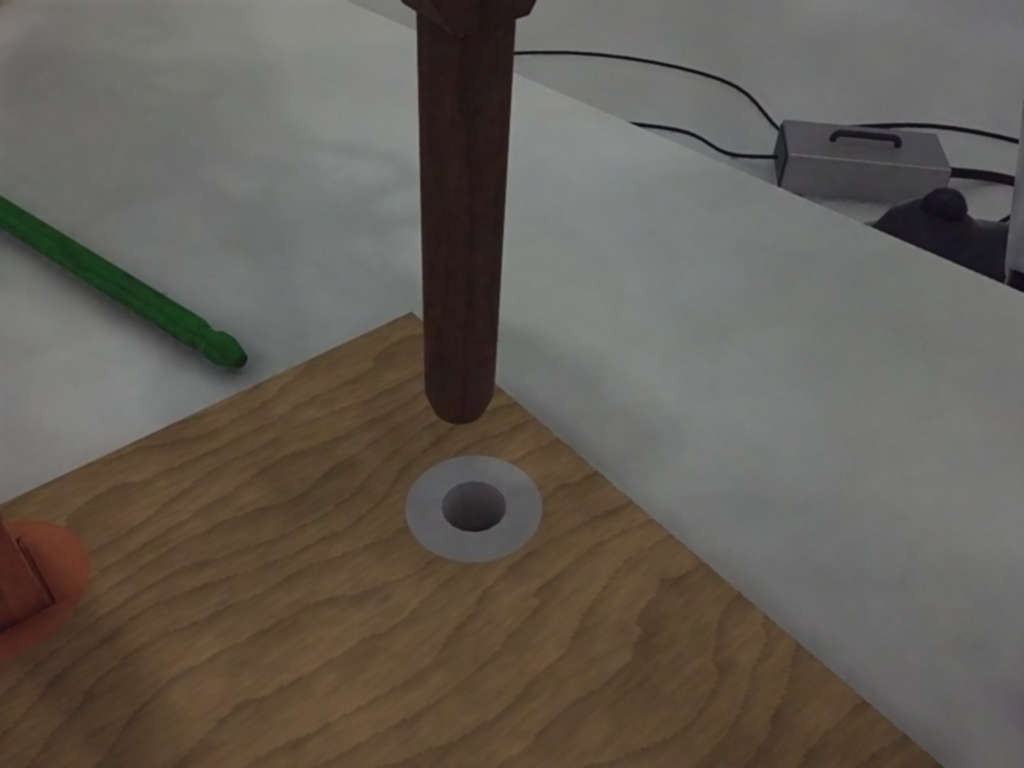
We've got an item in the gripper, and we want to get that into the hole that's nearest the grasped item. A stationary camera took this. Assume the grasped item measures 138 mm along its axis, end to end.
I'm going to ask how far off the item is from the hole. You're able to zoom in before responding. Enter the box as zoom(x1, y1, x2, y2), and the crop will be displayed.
zoom(210, 120, 670, 580)
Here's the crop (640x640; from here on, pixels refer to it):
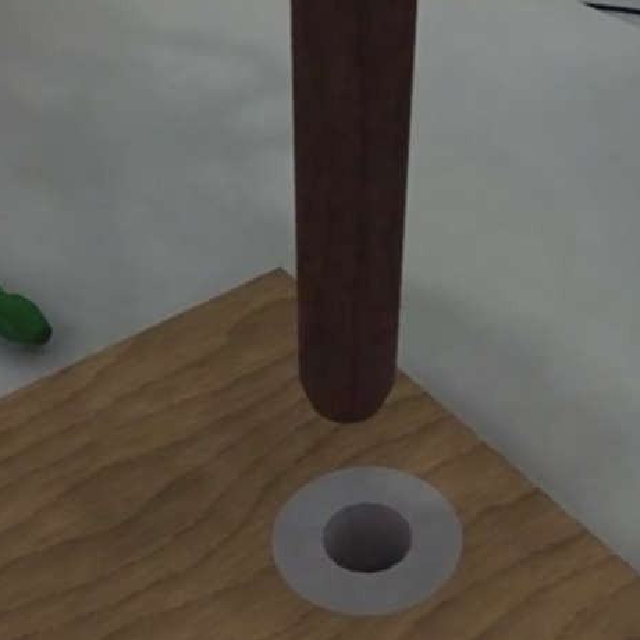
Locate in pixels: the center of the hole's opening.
[367, 537]
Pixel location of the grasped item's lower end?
[347, 396]
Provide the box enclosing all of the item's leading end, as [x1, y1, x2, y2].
[305, 366, 388, 427]
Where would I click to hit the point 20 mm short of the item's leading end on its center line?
[349, 266]
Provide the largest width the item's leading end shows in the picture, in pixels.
83
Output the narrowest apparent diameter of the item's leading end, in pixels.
60
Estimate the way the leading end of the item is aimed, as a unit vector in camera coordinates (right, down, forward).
[-0.05, 0.69, 0.72]
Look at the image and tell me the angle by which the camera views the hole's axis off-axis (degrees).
39
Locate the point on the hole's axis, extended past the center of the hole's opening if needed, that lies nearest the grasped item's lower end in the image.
[365, 408]
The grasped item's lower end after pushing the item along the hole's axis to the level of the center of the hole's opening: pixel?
[350, 525]
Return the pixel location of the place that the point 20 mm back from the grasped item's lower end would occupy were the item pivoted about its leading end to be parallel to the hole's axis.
[343, 259]
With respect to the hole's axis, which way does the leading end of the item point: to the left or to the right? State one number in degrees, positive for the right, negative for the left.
-2
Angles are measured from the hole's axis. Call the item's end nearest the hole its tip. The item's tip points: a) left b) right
a
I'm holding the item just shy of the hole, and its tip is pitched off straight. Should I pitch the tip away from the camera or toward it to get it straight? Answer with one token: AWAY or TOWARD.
TOWARD
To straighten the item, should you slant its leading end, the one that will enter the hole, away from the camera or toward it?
toward
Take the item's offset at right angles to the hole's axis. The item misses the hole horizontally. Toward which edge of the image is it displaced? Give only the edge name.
left
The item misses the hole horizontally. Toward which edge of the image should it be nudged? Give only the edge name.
right
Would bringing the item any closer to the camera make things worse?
No
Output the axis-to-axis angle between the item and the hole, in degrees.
4
